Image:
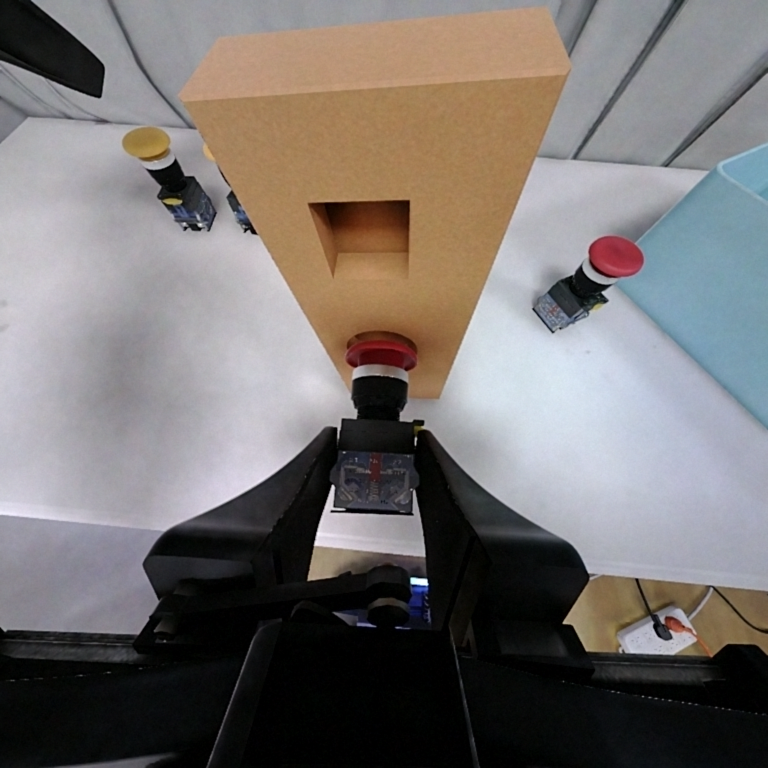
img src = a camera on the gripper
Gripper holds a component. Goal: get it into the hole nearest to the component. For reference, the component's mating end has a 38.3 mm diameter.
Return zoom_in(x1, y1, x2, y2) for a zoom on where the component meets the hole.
zoom_in(230, 290, 500, 560)
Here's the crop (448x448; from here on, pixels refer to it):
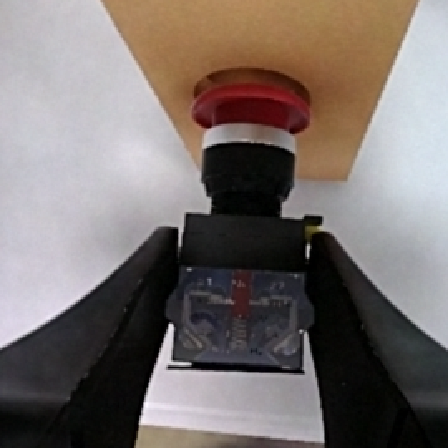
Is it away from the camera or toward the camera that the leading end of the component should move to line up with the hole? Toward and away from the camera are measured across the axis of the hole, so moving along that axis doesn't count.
away
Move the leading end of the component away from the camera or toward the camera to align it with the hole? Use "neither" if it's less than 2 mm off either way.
away
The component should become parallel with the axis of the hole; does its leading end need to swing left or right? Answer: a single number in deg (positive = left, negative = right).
-1
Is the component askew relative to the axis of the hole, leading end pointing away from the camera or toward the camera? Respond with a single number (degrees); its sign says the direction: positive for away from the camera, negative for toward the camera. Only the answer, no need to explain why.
-5
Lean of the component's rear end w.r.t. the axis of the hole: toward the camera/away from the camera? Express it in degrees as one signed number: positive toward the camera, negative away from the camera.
-5
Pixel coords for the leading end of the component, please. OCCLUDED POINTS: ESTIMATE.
(252, 103)
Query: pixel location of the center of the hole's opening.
(252, 100)
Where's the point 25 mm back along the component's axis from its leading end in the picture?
(247, 179)
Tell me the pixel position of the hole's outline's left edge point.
(193, 95)
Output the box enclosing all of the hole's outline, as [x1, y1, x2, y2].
[193, 67, 311, 125]
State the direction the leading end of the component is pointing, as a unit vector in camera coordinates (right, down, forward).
[0.05, -0.96, 0.28]
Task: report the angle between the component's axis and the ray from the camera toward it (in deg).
67
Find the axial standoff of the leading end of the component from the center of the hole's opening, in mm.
3.9
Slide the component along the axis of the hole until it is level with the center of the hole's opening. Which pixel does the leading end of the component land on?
(252, 92)
